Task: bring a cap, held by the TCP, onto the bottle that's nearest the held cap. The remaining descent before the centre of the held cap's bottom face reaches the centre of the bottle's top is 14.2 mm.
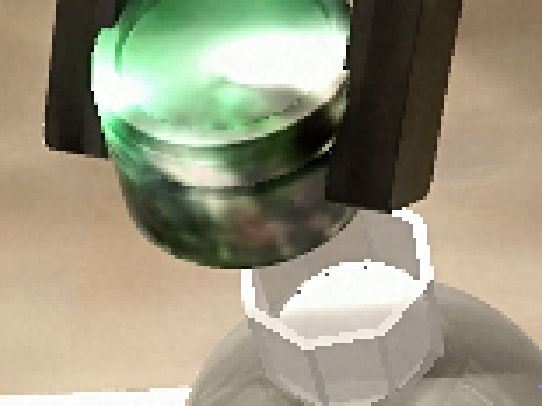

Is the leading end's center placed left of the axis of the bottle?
yes
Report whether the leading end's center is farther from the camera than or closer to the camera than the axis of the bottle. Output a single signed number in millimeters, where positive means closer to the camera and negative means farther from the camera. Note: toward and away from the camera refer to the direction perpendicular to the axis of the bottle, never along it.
-6.3
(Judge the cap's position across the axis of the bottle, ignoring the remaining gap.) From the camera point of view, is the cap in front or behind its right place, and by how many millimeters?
Behind, 6.3 mm
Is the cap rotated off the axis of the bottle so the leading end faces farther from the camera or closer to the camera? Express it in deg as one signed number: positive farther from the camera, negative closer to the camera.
-1
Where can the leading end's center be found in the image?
(247, 170)
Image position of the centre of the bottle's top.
(333, 264)
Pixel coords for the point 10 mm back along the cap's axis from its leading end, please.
(237, 110)
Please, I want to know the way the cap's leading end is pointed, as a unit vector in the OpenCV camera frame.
[0.14, 0.54, 0.83]
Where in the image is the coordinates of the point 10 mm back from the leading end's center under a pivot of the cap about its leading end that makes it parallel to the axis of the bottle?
(230, 113)
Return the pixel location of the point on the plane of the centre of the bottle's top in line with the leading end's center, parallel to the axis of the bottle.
(270, 242)
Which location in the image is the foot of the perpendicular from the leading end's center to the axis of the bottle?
(315, 192)
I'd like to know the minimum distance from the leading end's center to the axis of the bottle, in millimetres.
9.4
